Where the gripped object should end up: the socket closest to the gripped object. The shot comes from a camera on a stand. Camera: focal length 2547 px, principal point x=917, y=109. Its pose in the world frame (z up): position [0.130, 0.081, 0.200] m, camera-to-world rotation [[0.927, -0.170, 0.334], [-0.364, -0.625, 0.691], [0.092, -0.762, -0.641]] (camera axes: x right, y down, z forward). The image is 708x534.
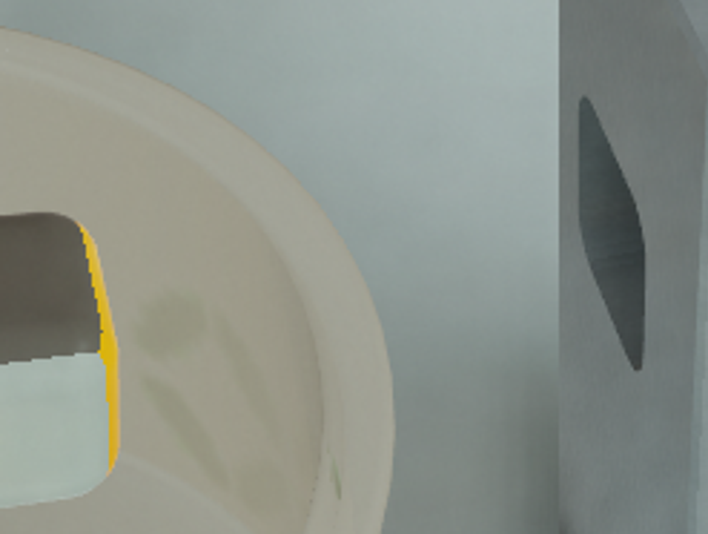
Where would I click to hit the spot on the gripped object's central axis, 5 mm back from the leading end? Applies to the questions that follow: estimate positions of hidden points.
x=39, y=355
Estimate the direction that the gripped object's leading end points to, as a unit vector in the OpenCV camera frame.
[0.91, -0.09, 0.40]
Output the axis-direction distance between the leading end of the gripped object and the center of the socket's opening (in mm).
40 mm
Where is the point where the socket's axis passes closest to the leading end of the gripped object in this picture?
x=104, y=330
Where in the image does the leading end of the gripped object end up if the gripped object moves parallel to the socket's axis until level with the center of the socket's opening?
x=619, y=247
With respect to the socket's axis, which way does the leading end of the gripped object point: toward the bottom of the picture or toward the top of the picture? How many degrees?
down, 4°
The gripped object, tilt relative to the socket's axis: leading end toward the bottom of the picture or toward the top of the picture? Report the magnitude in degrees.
down, 4°
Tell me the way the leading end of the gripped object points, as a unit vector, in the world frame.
[1.00, 0.00, -0.10]
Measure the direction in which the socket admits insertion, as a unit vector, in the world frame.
[1.00, 0.00, 0.00]
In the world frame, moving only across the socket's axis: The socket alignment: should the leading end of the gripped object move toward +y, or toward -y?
+y
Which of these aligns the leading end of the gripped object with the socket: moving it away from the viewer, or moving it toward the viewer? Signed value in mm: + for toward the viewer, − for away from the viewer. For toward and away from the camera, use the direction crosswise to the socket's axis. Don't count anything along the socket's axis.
-2
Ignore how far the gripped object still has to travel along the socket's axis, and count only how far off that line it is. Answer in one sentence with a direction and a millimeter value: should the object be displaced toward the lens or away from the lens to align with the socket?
It should be displaced 2 mm away from the lens.
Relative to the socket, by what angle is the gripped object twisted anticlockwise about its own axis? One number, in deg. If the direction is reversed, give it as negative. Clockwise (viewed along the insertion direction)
0
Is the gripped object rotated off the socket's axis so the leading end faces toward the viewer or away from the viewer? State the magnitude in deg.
away, 4°
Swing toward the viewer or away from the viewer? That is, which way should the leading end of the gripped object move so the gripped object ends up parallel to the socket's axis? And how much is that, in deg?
toward, 4°
